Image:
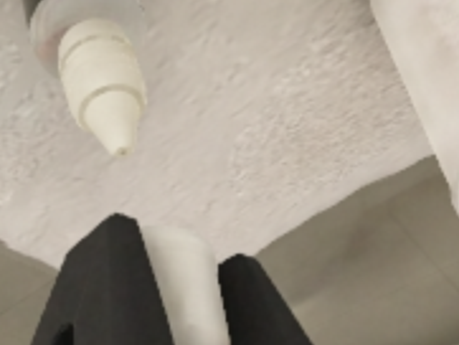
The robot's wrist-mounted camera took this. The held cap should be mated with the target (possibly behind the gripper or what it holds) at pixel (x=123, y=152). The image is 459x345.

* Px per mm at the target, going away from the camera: 4.2
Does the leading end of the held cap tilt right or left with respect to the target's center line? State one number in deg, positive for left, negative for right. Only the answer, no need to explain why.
-6
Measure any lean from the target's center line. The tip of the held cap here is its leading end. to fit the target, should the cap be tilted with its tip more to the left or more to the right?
left
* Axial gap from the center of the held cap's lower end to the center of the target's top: 17.6 mm
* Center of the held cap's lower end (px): [149, 262]
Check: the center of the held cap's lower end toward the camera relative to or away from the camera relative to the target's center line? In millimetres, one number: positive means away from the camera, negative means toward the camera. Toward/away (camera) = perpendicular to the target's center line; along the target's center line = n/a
5.4
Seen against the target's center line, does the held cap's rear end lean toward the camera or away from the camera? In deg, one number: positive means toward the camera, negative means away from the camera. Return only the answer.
0
